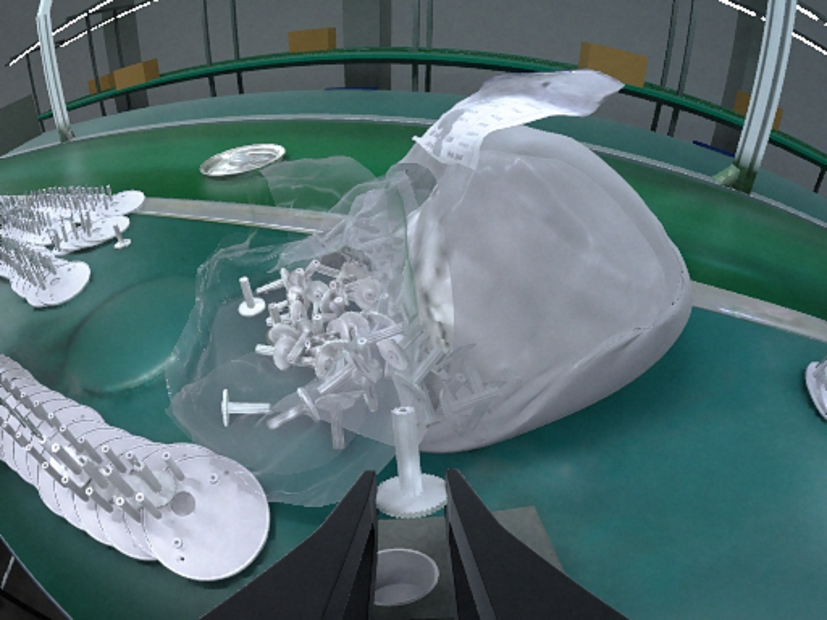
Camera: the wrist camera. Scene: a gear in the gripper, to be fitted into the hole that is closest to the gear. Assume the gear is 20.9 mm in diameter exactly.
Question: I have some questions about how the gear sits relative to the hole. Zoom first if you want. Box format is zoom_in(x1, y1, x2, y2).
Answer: zoom_in(270, 330, 560, 620)
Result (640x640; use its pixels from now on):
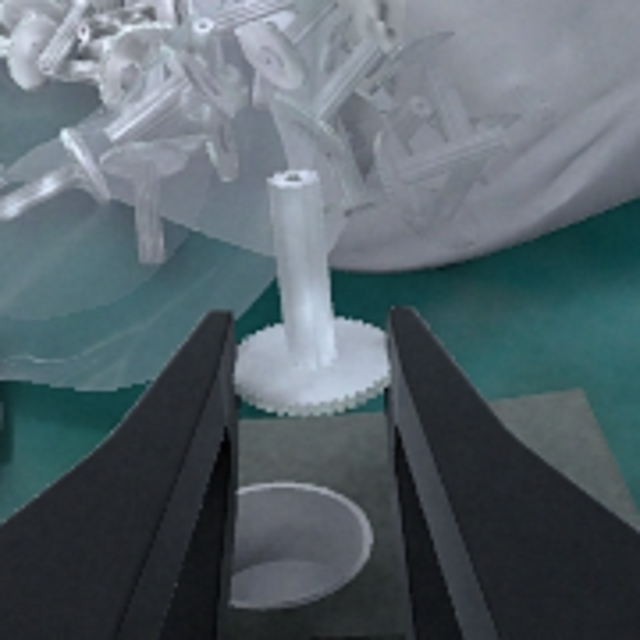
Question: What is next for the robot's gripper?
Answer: Shift the gear 8.2 mm to the left. Then slide it straight in.
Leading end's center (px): (314, 376)
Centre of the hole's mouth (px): (272, 541)
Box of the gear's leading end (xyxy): [231, 334, 397, 425]
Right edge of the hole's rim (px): (363, 530)
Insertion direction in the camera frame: [0.09, 0.99, 0.09]
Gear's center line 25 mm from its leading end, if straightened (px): (295, 195)
